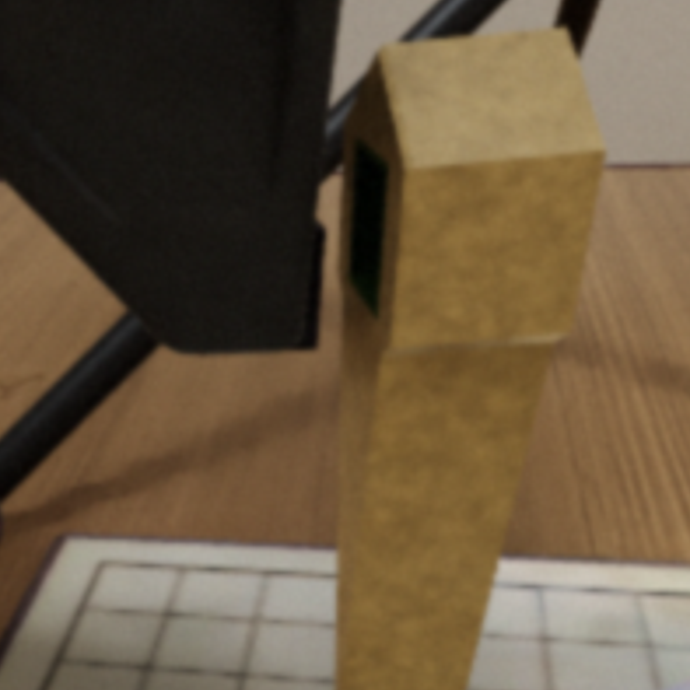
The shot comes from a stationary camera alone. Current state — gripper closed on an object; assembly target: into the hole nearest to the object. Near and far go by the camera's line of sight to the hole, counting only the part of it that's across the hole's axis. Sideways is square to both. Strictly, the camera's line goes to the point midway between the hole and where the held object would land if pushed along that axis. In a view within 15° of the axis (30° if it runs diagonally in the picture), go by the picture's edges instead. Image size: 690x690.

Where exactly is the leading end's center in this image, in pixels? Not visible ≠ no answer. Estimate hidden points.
(312, 274)
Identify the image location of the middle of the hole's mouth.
(366, 227)
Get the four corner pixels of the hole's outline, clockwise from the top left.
(356, 145), (386, 171), (376, 310), (349, 273)
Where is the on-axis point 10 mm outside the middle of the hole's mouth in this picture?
(255, 237)
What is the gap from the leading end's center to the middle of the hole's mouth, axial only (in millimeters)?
4.4
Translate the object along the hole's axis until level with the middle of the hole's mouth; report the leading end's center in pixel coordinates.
(358, 270)
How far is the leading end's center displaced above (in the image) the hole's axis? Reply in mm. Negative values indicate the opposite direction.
-3.5
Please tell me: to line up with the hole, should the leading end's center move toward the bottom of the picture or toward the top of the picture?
Up
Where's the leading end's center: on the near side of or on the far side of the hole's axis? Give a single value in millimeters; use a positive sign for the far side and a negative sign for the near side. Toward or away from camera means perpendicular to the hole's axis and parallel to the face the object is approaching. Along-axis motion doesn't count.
3.3
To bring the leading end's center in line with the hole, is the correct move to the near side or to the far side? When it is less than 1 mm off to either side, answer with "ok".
Near side
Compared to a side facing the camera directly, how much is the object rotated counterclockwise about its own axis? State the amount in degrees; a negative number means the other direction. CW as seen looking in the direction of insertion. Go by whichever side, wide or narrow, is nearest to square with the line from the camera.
-15
